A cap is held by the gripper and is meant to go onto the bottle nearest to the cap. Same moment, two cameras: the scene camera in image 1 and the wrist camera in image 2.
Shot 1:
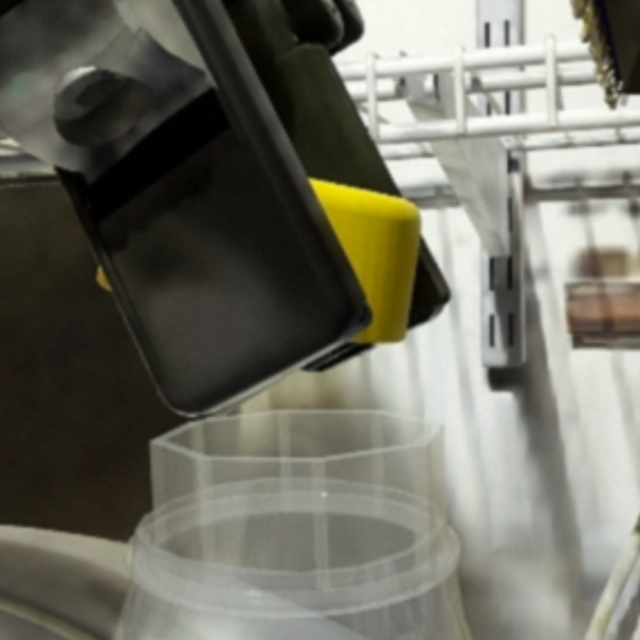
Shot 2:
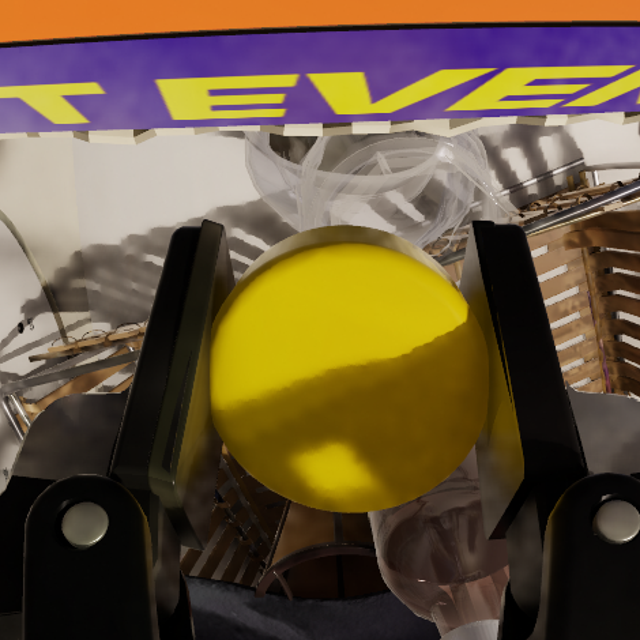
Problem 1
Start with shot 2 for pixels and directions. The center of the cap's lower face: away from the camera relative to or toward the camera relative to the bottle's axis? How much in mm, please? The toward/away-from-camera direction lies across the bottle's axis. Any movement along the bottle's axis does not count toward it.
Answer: away, 5.9 mm

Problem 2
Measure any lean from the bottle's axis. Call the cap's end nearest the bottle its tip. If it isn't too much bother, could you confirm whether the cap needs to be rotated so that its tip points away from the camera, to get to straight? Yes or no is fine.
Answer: No

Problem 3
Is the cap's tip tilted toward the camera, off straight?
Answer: No.
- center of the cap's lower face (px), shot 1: (251, 312)
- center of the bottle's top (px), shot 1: (298, 431)
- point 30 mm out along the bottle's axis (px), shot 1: (285, 135)
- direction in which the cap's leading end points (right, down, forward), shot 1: [-0.17, 0.98, 0.14]
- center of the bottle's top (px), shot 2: (428, 256)
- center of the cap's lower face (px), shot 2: (348, 351)
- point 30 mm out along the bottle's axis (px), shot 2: (472, 348)
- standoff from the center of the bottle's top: 11.4 mm
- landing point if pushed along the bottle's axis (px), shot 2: (344, 316)
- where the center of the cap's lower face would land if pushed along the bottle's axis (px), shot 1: (256, 409)
